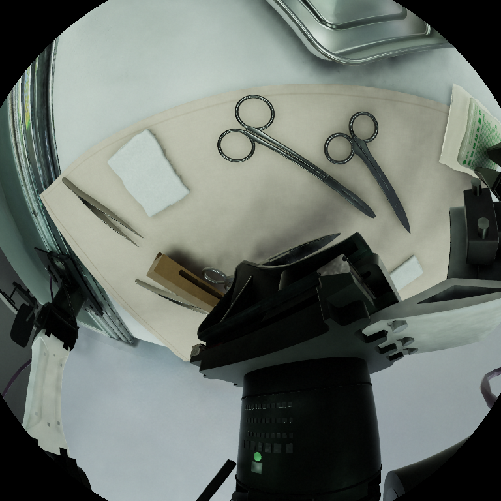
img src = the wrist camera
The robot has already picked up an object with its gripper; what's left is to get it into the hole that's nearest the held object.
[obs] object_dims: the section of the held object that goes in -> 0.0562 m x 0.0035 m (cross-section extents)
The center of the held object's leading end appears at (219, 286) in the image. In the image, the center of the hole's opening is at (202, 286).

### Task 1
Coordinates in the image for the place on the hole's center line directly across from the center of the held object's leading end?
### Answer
(204, 285)
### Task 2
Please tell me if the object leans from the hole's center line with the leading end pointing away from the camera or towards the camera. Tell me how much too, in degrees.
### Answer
1° towards
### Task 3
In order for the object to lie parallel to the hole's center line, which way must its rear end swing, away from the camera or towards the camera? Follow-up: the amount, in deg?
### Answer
1° towards
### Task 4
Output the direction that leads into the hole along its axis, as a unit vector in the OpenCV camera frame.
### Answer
[-0.65, 0.22, 0.73]
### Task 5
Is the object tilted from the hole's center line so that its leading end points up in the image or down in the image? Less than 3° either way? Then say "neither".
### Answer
down
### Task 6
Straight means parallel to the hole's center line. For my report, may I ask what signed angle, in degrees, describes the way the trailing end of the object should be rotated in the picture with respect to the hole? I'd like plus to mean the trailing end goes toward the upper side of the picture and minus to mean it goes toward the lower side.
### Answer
-8°
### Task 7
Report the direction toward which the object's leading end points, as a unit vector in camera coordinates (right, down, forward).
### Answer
[-0.64, 0.35, 0.68]
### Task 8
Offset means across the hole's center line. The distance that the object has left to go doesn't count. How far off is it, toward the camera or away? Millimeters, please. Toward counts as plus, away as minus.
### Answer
-17.2 mm
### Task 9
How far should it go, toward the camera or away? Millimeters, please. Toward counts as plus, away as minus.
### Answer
+17.2 mm
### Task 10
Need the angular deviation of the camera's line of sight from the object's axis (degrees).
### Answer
34
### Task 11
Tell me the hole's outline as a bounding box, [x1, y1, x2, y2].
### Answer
[179, 270, 223, 300]
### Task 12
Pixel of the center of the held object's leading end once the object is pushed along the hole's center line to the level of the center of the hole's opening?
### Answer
(216, 286)
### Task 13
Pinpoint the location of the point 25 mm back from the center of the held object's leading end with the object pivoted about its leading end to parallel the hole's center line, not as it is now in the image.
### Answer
(232, 284)
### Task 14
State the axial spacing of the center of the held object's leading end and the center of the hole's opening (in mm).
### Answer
5.7
